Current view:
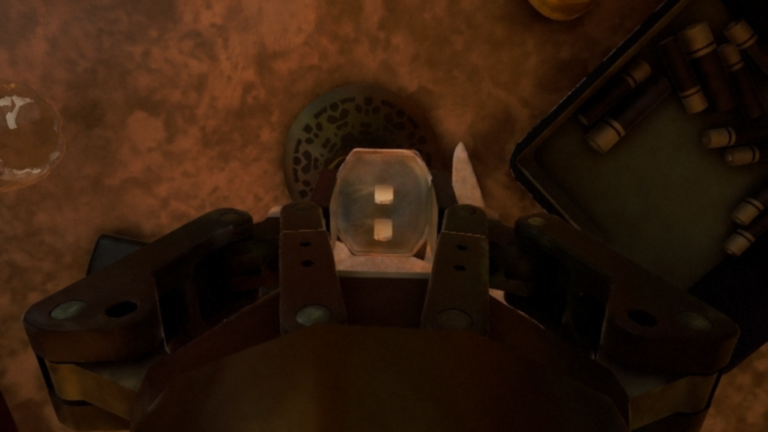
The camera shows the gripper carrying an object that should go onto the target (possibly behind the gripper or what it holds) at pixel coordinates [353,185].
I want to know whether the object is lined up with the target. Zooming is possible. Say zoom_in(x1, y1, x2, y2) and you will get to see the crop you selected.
zoom_in(250, 100, 500, 350)
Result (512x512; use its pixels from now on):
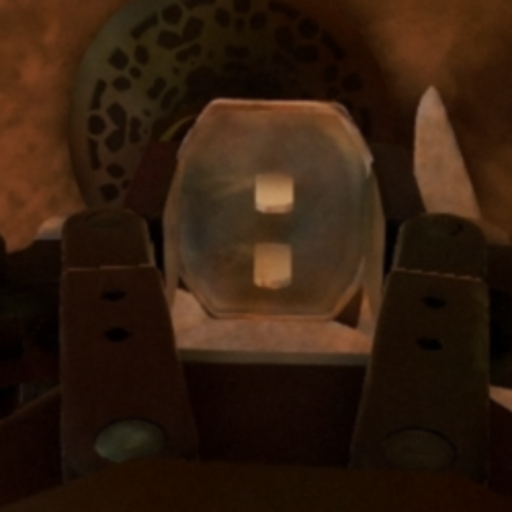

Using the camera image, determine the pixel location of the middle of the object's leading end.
(273,210)

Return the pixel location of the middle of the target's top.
(211,175)

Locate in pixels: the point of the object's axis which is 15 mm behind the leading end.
(273,238)

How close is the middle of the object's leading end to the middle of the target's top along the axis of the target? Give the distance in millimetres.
Hard to tell from nearly end-on: probably 23 to 45 mm. A side view would settle it.

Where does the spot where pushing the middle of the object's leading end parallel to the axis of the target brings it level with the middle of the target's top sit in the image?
(274,186)

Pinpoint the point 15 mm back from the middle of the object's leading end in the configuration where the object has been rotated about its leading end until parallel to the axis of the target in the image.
(273,226)

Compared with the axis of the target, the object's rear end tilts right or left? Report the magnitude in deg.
0.0 degrees

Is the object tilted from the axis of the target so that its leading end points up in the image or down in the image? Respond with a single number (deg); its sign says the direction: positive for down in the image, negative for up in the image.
-7.8

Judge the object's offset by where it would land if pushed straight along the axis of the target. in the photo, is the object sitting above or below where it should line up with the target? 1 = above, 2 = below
2

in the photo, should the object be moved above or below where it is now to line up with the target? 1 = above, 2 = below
1
